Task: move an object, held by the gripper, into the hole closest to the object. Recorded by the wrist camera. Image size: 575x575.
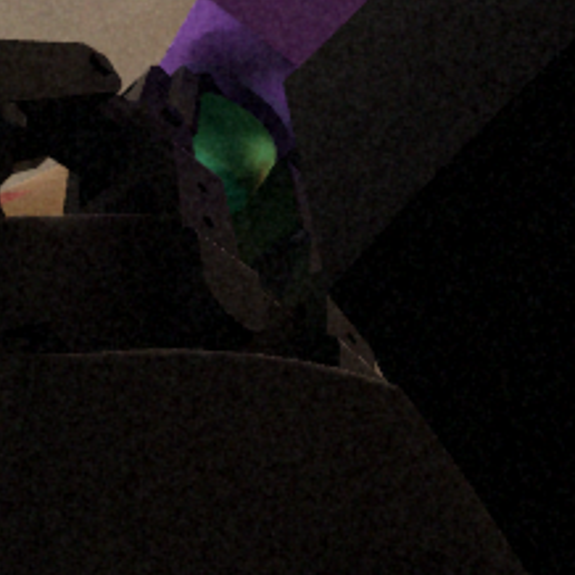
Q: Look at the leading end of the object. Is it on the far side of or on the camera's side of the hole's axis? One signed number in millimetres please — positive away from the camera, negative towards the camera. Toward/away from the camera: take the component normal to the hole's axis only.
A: -0.3
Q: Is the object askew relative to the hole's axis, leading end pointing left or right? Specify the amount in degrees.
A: 3.4° left
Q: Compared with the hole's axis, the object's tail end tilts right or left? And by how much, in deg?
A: 3.4° right
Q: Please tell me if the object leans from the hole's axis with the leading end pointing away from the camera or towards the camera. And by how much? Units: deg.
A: 0.0°
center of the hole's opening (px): [233, 119]
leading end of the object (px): [224, 131]
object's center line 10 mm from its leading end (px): [206, 159]
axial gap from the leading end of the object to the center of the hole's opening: 4.8 mm
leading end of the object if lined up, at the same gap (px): [224, 131]
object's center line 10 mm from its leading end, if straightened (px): [204, 157]
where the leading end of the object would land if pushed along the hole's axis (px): [233, 119]
